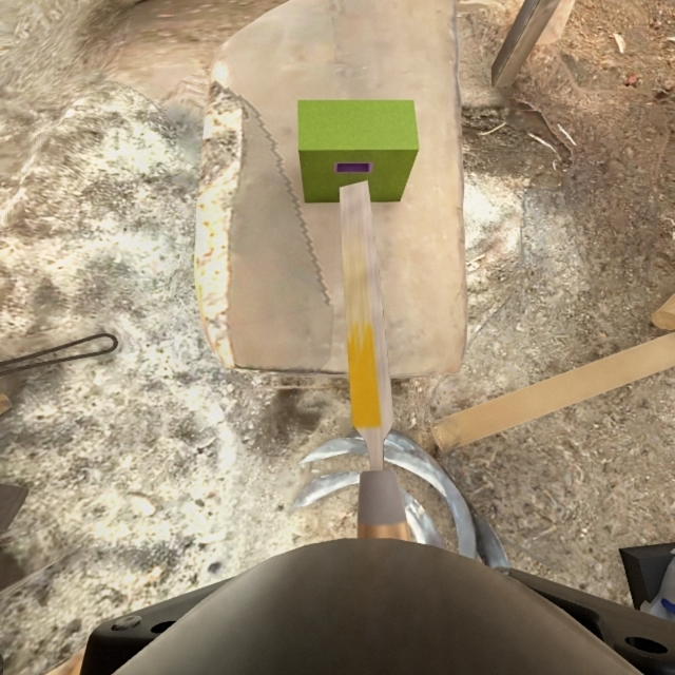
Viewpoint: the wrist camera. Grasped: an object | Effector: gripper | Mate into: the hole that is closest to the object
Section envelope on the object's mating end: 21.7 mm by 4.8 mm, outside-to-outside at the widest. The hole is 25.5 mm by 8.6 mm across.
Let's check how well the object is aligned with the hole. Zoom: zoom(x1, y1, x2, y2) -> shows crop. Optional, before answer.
zoom(290, 140, 470, 320)
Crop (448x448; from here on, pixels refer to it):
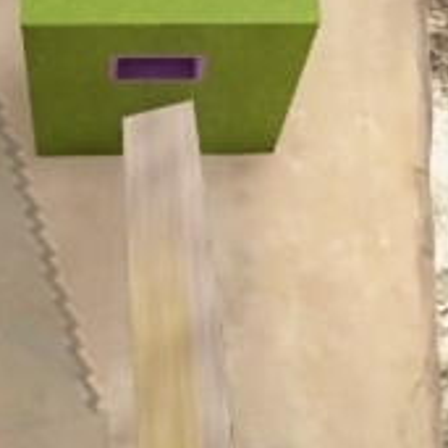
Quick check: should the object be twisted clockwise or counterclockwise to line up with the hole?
clockwise
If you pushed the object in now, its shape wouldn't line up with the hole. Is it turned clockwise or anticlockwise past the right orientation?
It's turned anticlockwise past it.
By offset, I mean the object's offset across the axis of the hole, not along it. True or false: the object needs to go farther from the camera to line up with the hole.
True
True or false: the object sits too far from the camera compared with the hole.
False
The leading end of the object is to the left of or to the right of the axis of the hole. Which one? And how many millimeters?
0.5 mm left
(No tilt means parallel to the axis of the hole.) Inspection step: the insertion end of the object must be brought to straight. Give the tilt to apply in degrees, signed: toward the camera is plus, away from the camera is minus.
10°
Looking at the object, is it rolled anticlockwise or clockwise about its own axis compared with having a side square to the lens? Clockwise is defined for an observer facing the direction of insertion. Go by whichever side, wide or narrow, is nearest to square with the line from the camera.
anticlockwise
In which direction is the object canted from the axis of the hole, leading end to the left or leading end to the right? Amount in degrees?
1° left
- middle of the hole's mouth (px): (157, 68)
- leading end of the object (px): (158, 115)
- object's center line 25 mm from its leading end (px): (163, 180)
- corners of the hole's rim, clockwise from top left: (116, 58), (199, 57), (196, 78), (116, 79)
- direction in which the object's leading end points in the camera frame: [-0.04, -0.93, 0.37]
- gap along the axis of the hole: 23.1 mm
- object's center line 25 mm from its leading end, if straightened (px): (162, 191)
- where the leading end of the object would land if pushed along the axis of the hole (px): (154, 48)
